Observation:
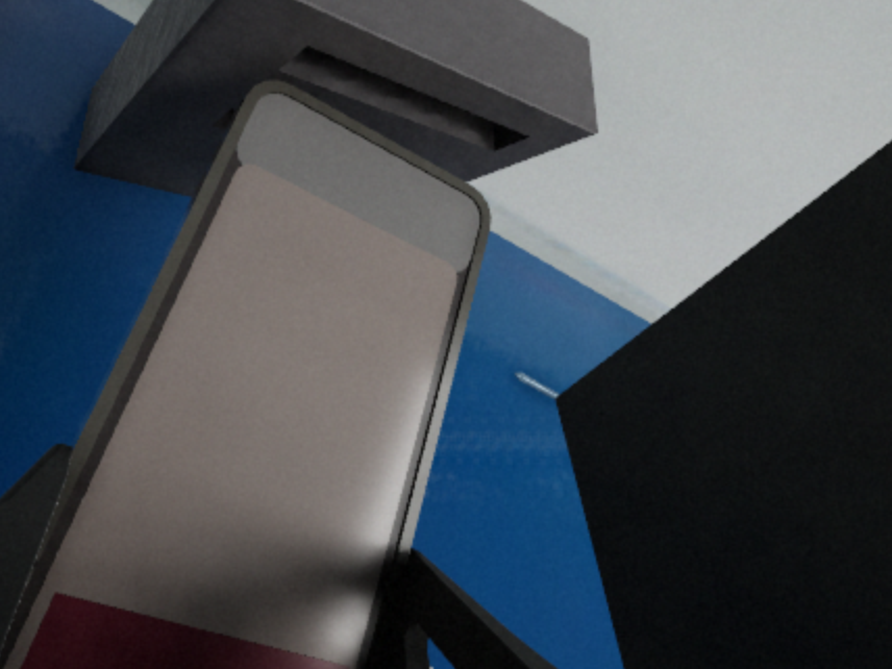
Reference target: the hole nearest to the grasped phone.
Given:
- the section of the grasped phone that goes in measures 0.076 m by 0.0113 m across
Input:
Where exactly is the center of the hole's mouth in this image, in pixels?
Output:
[415, 106]
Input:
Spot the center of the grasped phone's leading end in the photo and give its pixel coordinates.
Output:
[377, 144]
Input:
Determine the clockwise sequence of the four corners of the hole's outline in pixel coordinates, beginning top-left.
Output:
[278, 70], [307, 45], [530, 136], [494, 151]
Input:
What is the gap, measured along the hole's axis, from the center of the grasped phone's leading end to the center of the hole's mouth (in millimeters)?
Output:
12.5 mm
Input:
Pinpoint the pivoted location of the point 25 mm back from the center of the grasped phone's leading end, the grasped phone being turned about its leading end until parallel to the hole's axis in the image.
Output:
[373, 231]
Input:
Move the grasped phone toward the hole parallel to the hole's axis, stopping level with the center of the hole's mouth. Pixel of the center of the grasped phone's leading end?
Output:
[378, 104]
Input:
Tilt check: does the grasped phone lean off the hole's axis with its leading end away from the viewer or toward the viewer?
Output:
away
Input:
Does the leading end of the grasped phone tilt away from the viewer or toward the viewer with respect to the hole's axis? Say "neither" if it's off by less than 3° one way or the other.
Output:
away
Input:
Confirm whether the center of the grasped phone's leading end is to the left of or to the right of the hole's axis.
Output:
left
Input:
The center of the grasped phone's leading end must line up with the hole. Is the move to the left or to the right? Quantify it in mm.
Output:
right, 10.3 mm
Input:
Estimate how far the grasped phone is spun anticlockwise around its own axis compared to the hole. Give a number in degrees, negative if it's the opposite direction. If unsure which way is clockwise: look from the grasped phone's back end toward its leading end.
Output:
9
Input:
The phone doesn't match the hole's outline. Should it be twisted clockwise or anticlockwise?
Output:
clockwise
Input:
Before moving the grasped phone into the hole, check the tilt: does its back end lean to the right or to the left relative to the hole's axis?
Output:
left
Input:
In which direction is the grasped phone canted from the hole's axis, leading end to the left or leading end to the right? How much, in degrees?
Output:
right, 15°
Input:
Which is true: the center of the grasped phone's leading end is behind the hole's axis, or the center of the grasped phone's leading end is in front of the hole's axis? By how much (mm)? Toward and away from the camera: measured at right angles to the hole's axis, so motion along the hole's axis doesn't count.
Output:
in front, 0.8 mm
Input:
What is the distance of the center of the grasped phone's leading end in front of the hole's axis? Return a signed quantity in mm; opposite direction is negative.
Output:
0.8
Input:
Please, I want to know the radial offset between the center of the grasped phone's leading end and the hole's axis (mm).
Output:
10.3 mm
